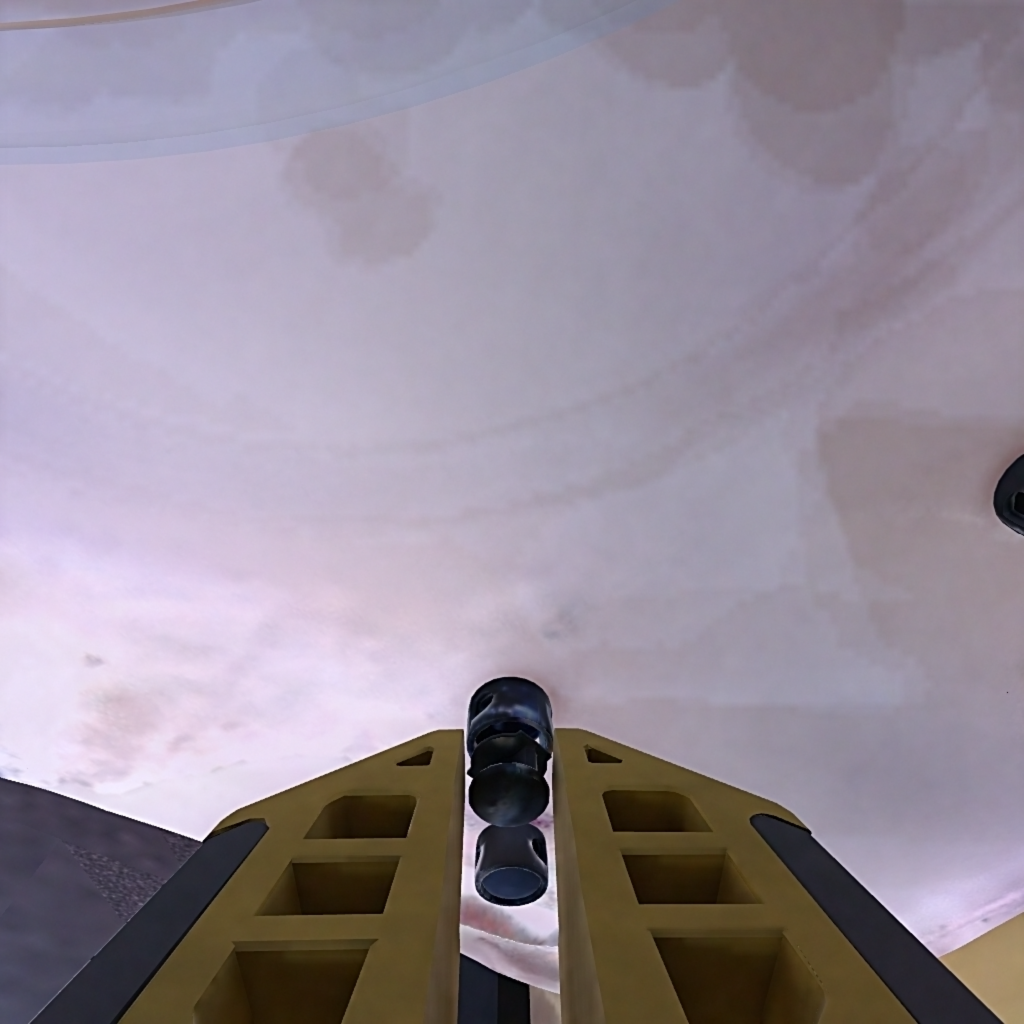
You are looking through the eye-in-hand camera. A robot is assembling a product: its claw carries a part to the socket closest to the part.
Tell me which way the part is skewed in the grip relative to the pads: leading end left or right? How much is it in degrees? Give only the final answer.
0 degrees

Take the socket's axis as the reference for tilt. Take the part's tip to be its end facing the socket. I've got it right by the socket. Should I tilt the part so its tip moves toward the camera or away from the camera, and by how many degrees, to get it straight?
Tip toward the camera, 3°

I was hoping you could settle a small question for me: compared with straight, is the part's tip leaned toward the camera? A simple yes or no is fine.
No

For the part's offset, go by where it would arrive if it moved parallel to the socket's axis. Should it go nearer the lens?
No
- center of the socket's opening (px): (510, 748)
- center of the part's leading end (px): (508, 761)
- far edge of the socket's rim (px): (510, 773)
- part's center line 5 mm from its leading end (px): (508, 785)
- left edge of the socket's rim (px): (473, 748)
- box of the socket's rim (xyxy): [473, 722, 546, 773]
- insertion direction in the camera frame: [-0.01, -0.45, 0.89]
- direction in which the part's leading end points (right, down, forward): [-0.01, -0.39, 0.92]
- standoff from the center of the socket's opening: 5 mm
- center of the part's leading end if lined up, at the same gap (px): (510, 773)
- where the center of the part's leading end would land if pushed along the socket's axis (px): (508, 736)
